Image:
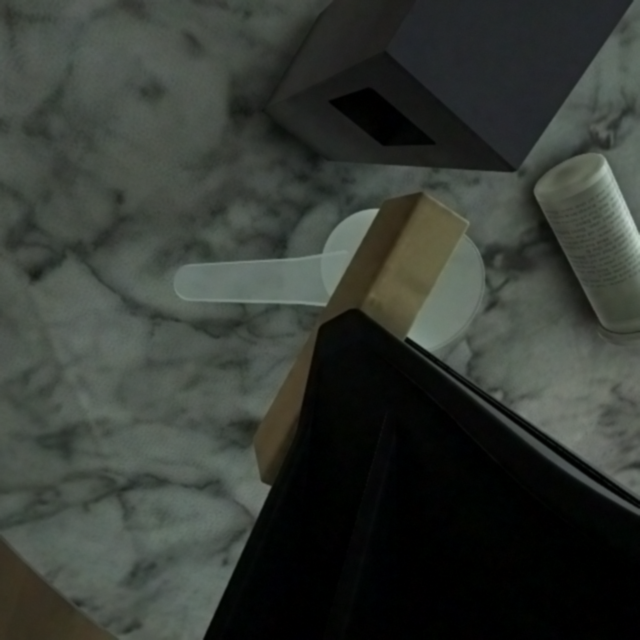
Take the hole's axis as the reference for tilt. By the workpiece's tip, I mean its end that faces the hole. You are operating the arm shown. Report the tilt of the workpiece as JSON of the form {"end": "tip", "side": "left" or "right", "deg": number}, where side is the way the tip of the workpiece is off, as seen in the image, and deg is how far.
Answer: {"end": "tip", "side": "left", "deg": 4}

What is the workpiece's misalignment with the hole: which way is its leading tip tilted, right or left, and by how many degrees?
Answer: Left, 4 degrees

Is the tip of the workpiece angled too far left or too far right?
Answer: Too far left

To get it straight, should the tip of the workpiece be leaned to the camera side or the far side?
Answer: Lean it 5° to the camera side.

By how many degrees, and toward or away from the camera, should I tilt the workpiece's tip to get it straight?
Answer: 5 degrees, toward the camera.

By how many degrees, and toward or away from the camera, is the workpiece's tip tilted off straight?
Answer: 5 degrees, away from the camera.

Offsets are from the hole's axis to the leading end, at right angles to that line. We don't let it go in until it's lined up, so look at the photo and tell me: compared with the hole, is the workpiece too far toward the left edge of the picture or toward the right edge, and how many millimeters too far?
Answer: Toward the right edge, 20.1 mm

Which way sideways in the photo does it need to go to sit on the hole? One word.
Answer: left

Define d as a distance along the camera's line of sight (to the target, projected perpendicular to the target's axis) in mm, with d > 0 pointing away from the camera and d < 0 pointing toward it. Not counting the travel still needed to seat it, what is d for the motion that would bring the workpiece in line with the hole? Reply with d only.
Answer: -15.3
